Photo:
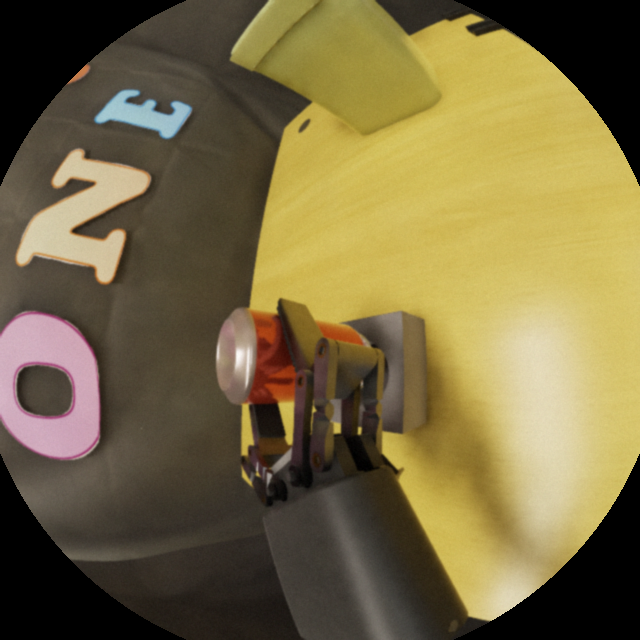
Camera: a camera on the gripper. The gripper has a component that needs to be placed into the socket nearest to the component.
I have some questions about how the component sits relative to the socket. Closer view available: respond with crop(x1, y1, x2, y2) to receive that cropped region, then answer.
crop(130, 260, 460, 590)
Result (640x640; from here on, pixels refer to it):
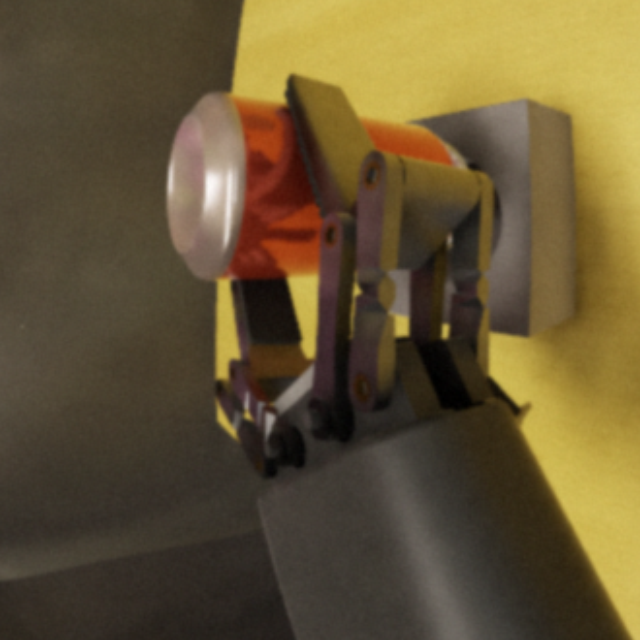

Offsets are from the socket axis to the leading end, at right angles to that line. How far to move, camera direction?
9.7 mm away from the camera.

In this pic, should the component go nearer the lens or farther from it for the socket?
Farther
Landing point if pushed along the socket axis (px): (462, 198)

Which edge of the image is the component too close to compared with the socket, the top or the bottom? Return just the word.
top
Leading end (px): (429, 196)
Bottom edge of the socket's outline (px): (445, 283)

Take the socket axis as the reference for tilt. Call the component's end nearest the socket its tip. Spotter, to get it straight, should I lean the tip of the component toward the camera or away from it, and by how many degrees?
Away from the camera, 4°

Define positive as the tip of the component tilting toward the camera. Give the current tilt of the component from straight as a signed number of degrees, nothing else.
4
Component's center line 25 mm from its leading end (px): (389, 195)
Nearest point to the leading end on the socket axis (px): (413, 220)
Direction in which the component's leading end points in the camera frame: [0.79, 0.14, 0.60]
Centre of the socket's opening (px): (447, 220)
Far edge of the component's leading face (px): (392, 197)
